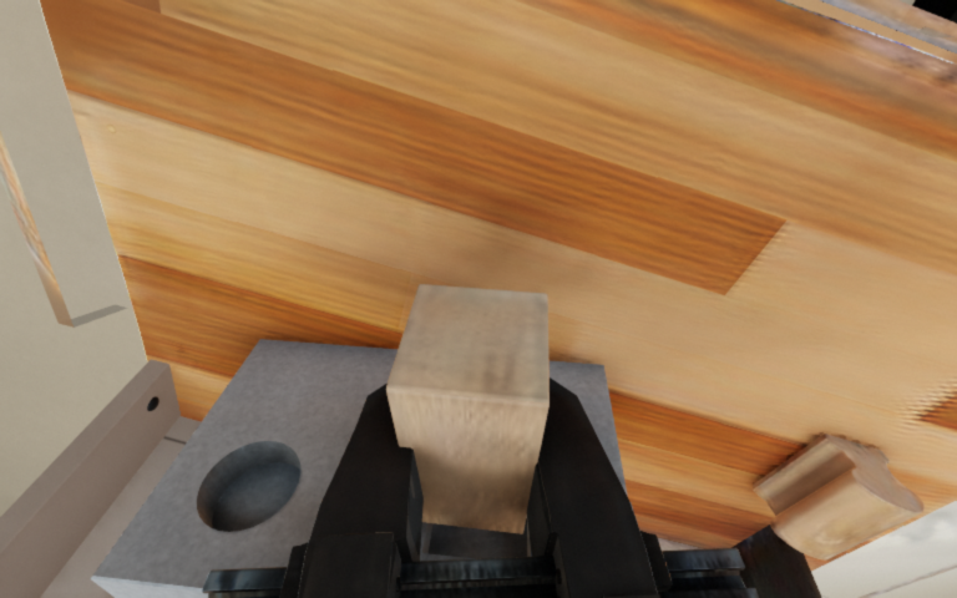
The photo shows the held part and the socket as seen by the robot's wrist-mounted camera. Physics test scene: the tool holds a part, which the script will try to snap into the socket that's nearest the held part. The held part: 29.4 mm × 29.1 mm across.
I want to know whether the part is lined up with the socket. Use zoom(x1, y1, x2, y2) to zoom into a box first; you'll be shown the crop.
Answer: zoom(220, 198, 620, 598)
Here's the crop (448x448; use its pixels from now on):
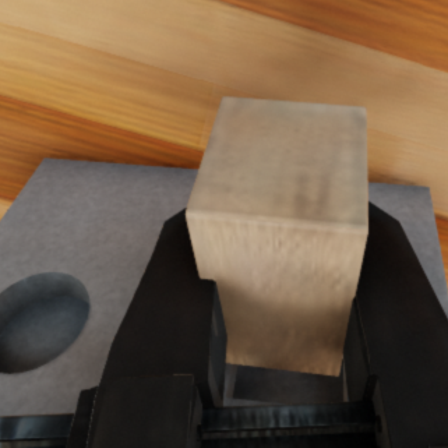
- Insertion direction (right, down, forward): [-0.01, 0.79, 0.61]
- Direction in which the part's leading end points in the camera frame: [-0.01, 0.73, 0.68]
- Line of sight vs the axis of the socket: 27.3°
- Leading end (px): (285, 311)
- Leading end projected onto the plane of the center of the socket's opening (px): (284, 336)
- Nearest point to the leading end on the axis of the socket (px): (292, 319)
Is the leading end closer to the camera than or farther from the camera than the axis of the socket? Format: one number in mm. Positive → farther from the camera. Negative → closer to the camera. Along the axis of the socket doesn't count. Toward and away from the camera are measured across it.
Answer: 2.0
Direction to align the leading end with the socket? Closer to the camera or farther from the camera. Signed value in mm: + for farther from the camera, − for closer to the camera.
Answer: -2.0
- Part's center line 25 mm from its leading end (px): (285, 260)
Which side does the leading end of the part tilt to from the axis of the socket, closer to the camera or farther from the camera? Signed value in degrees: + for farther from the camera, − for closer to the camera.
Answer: 5.1
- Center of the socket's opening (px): (291, 343)
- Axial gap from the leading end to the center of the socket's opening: 12.5 mm
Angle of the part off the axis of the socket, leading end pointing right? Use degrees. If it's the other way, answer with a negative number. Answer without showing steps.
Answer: 0.2
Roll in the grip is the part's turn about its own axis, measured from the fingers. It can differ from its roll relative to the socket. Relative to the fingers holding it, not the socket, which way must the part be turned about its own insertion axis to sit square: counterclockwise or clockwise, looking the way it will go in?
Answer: Counterclockwise
